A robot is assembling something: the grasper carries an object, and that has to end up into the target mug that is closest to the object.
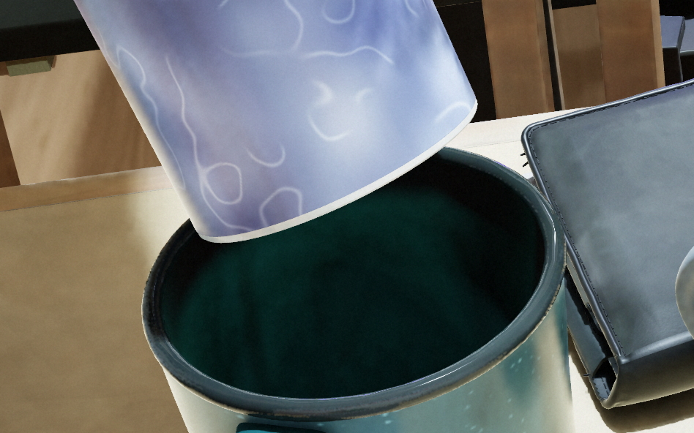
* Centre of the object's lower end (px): (337, 167)
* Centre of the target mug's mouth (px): (349, 264)
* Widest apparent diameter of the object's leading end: 308 px
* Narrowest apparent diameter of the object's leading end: 70 px
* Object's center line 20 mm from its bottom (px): (302, 94)
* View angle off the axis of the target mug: 53 degrees
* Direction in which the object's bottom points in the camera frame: [0.42, 0.87, 0.26]
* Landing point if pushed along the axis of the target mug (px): (350, 223)
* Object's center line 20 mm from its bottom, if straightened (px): (322, 99)

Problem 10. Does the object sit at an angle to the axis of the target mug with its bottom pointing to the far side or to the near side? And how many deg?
21 degrees to the near side

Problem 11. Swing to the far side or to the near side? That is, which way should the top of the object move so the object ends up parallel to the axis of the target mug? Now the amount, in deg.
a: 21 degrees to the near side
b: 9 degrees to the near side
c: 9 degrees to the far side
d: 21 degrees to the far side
a

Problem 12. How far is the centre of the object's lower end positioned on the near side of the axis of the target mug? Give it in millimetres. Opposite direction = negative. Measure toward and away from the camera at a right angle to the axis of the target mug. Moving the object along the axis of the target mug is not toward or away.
-16

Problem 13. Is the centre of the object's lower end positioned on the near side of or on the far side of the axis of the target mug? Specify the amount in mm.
16 mm to the far side
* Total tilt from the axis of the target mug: 24 degrees
